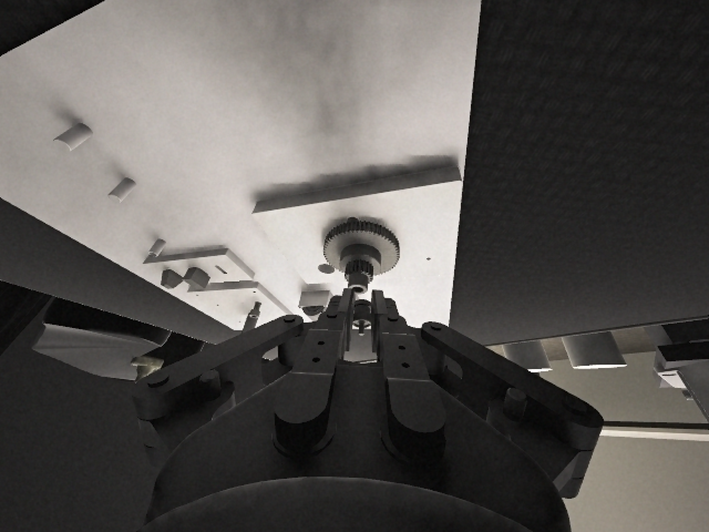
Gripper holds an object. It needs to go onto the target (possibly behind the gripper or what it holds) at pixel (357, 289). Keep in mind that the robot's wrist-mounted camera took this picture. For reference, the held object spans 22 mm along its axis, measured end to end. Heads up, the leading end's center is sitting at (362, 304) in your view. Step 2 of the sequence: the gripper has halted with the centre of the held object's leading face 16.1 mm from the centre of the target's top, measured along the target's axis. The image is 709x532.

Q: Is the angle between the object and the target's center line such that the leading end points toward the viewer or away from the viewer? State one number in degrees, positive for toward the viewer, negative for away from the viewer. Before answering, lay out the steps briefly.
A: If it were straight, the object would be seen about 64° from end-on
It's seen about 59° from end-on
Its rear end leans 64 - 59 = 5° toward the viewer, so its leading end points away from the viewer
Answer: -5
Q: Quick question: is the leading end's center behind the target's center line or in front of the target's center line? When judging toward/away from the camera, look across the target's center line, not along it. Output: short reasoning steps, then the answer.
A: Leading end at (362, 304), target at (357, 289)
Gap along the axis ≈ 16.1 mm
Pushed straight on, it lands at (364, 283)
Its miss has a component of 6.5 px toward the viewer
Scale that way ≈ 0.68 px/mm
Offset = 6.5 / 0.68 = 9.6 mm
Answer: in front
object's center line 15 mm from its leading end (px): (361, 324)
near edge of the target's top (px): (357, 284)
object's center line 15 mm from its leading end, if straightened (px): (361, 325)
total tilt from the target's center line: 5°
